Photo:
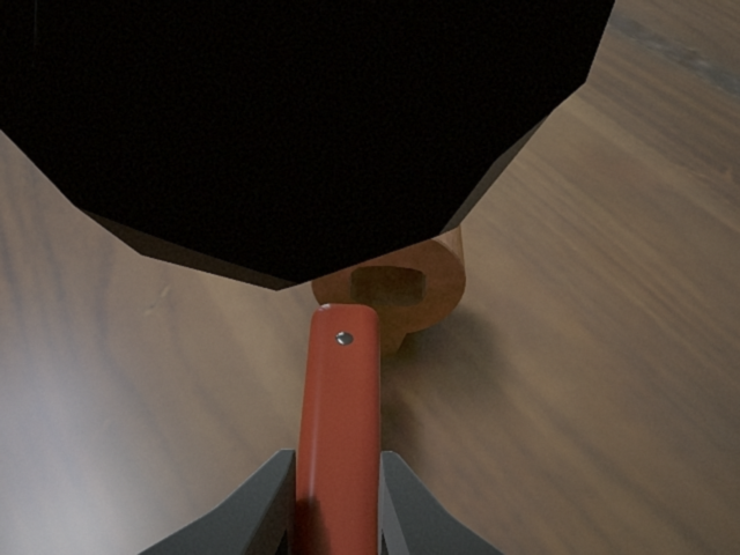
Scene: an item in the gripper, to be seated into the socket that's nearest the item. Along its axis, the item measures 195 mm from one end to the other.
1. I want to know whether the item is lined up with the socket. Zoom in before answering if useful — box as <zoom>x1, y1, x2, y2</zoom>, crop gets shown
<zoom>200, 215, 540, 555</zoom>
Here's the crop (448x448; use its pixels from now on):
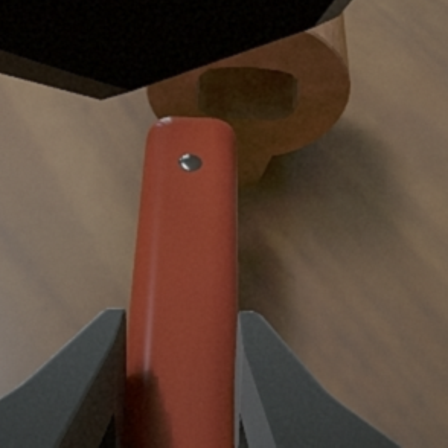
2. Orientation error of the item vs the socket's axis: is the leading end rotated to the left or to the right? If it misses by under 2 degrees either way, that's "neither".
neither
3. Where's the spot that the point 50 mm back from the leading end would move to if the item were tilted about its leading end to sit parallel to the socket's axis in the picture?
(175, 373)
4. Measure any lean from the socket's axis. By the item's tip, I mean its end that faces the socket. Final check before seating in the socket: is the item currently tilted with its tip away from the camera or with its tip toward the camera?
It is tilted with its tip 3° away from the camera.
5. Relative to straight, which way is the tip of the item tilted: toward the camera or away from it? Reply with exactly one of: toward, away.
away
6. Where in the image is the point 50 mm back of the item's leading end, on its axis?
(181, 364)
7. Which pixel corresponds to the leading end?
(192, 128)
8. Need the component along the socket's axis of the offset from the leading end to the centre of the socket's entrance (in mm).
6.4 mm
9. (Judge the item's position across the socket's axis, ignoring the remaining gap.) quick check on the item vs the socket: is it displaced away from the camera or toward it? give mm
away from the camera, 3.6 mm
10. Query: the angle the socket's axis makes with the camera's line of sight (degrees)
46 degrees
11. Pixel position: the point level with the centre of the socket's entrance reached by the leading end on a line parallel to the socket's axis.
(193, 104)
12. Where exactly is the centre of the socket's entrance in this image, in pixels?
(247, 93)
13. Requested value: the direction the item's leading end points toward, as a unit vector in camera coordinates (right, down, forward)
[0.01, -0.67, 0.74]
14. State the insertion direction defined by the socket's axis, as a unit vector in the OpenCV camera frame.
[0.03, -0.71, 0.70]
